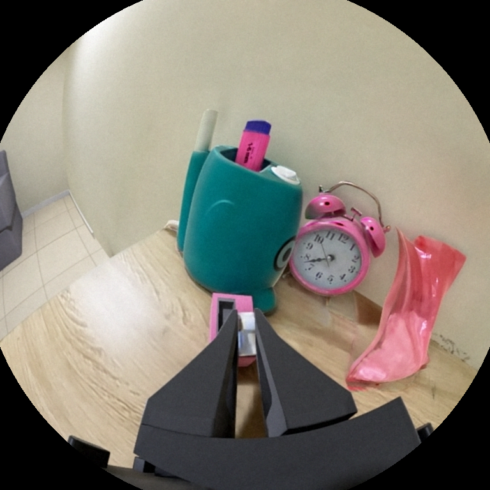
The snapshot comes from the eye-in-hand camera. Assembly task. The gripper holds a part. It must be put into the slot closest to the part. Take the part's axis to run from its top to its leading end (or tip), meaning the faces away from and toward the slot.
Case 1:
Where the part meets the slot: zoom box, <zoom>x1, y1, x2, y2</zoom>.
<zoom>180, 240, 340, 400</zoom>
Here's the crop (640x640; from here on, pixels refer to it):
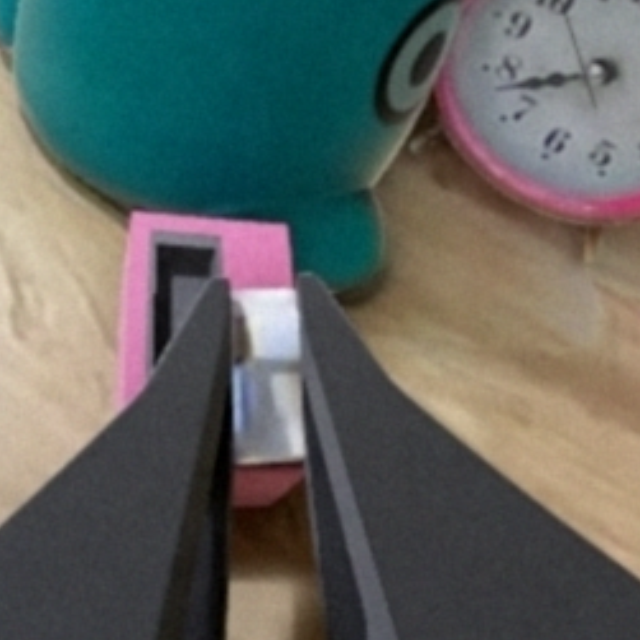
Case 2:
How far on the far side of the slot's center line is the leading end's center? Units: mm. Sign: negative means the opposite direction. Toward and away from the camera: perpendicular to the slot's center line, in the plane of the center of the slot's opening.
-11.2
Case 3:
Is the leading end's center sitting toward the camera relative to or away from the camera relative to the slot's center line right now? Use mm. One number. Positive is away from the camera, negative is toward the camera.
-11.2
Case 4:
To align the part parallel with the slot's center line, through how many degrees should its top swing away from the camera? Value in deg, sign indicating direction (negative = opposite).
11.5
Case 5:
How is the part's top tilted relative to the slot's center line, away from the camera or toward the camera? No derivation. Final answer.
Toward
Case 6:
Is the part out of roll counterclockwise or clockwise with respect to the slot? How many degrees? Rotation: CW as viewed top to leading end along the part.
2.0° counterclockwise
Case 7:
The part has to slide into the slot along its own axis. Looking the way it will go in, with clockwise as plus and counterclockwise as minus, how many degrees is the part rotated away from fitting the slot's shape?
-2.0°
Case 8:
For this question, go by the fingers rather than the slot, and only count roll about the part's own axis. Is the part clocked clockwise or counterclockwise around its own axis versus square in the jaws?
Counterclockwise
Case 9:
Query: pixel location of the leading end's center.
x=261, y=381
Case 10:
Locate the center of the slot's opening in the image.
x=186, y=310
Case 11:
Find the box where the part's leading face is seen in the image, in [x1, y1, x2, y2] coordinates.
[225, 303, 300, 463]
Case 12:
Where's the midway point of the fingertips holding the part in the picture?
x=264, y=305
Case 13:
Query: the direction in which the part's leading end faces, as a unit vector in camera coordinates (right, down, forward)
[-0.14, 0.63, 0.76]
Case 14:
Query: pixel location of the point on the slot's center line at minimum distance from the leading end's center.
x=193, y=286
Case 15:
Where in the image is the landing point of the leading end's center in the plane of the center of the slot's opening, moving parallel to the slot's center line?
x=249, y=400
